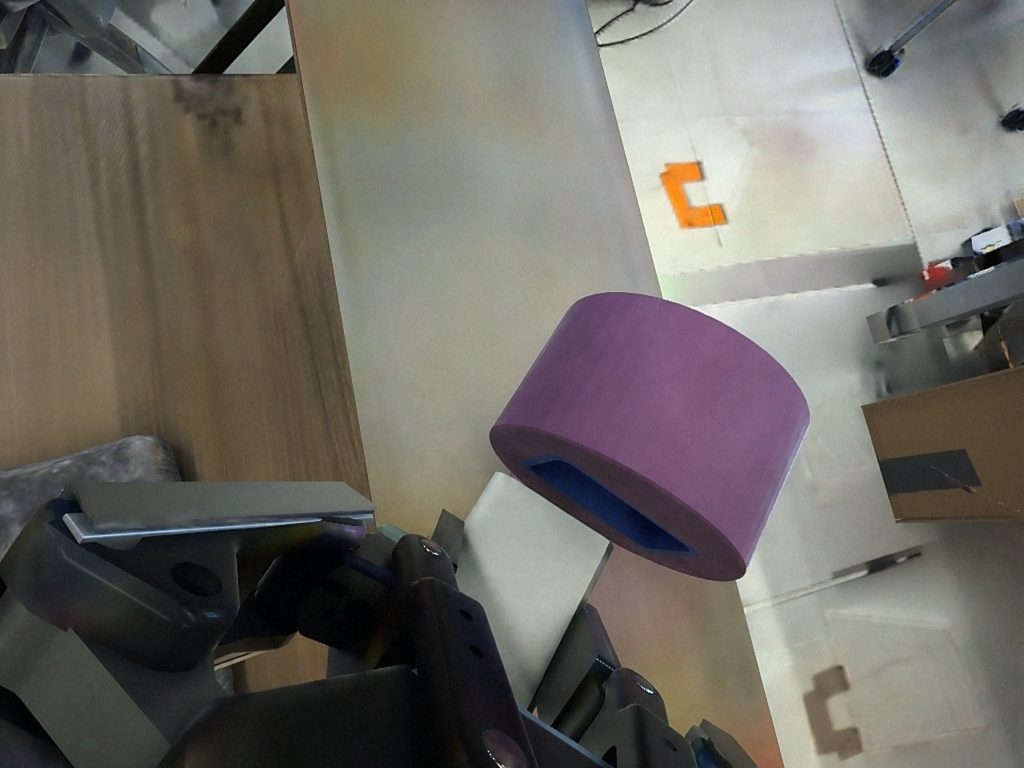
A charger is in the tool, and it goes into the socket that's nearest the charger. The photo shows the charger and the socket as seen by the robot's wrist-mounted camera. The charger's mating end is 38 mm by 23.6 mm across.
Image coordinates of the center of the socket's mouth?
(606, 507)
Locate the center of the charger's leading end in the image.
(549, 512)
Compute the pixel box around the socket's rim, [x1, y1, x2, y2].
[526, 457, 697, 552]
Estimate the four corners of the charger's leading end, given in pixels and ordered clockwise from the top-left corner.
(497, 467), (619, 543), (595, 552), (487, 485)
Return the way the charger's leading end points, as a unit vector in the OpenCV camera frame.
[0.50, -0.78, 0.38]
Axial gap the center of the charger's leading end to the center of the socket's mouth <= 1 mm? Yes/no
No
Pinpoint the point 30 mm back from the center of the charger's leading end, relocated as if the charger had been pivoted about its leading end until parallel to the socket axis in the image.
(493, 609)
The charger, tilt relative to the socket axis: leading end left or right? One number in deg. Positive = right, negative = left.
-1
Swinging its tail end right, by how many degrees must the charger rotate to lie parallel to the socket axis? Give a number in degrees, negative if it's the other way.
-1
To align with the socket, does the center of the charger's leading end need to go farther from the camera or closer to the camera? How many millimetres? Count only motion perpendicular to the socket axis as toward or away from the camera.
Closer, 12.8 mm
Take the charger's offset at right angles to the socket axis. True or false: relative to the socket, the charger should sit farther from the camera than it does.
False
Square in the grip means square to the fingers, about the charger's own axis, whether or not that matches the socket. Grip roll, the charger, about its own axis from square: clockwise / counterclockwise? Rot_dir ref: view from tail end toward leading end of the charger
Counterclockwise
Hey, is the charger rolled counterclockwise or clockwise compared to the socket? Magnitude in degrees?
Counterclockwise, 12 deg
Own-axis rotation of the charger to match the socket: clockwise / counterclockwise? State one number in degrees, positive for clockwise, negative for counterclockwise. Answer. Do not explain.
+12
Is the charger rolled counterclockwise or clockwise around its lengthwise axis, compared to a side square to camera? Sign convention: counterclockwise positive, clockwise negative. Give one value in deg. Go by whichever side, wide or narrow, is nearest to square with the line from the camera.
-5
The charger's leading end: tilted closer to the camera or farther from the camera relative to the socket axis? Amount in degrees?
Farther, 3 deg
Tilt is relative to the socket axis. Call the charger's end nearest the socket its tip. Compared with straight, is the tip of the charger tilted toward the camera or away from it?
The tip is tilted 3° away from the camera.
